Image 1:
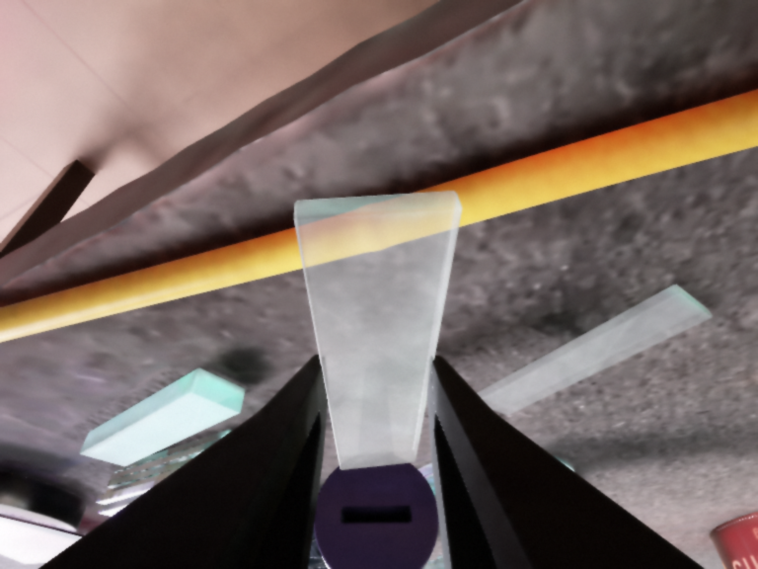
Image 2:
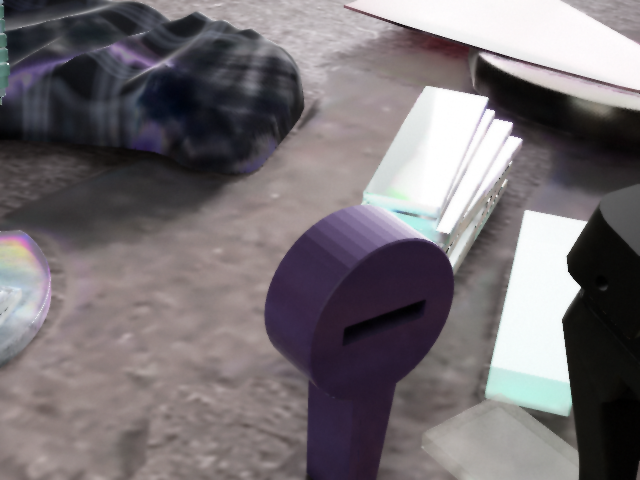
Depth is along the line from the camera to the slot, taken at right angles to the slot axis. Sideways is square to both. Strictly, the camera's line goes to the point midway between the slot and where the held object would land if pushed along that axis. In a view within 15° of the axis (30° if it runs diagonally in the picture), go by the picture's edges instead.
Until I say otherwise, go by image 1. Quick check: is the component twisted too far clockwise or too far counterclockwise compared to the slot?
counterclockwise
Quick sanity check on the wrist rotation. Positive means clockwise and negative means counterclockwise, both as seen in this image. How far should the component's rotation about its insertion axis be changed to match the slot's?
5.1°
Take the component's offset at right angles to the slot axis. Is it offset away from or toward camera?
Away
